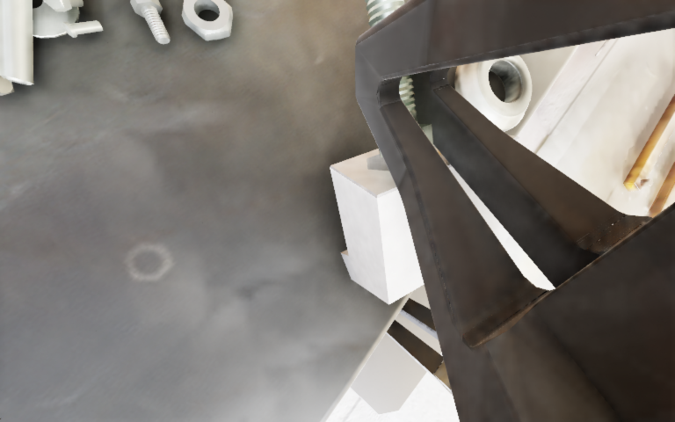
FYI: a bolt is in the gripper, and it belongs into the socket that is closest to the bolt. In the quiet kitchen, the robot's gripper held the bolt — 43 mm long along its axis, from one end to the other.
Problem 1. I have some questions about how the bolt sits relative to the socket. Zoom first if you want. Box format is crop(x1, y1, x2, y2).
crop(220, 0, 520, 300)
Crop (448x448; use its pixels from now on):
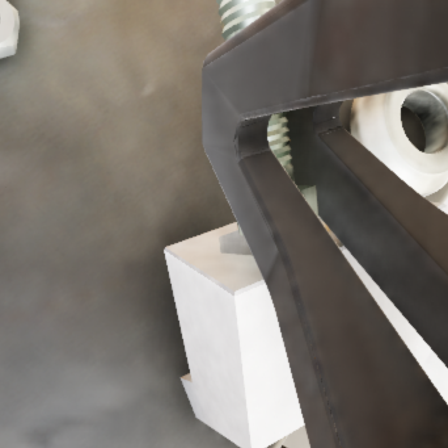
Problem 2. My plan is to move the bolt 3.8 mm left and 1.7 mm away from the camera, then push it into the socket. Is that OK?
No. Tilt the bolt's tail end 5° right and 6° towards the camera, pivoting on its leading end. Then make that move, and guide it straight in.
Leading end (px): [275, 226]
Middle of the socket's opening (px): [256, 239]
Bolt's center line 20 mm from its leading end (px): [259, 108]
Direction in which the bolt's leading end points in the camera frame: [0.25, 0.88, 0.41]
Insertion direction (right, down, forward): [0.18, 0.83, 0.52]
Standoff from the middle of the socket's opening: 2.8 mm
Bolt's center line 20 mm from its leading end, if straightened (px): [271, 106]
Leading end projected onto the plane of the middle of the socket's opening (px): [276, 240]
